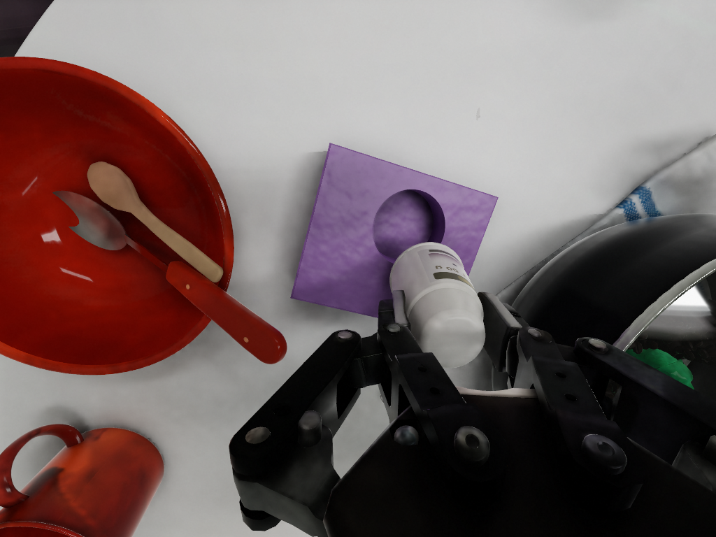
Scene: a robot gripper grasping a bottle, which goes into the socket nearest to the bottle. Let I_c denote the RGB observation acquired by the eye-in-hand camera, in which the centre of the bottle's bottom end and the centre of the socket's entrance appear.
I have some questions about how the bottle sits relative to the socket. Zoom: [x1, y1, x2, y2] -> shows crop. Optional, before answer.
[270, 140, 520, 390]
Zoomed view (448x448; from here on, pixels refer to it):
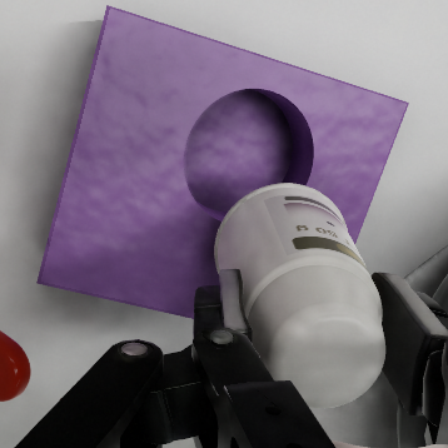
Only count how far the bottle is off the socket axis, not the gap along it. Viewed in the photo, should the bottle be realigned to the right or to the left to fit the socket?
Left
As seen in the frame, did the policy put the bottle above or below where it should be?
Below
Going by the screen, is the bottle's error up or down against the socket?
The error is down on the screen.
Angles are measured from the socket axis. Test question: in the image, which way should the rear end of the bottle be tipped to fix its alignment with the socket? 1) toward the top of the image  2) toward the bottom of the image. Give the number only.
1
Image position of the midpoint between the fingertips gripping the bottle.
[301, 301]
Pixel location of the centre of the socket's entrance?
[249, 159]
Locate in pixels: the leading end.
[280, 247]
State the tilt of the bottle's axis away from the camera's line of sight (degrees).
24°
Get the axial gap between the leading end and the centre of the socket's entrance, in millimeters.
13.2 mm
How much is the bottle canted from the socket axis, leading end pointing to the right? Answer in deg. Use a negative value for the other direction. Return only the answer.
+10
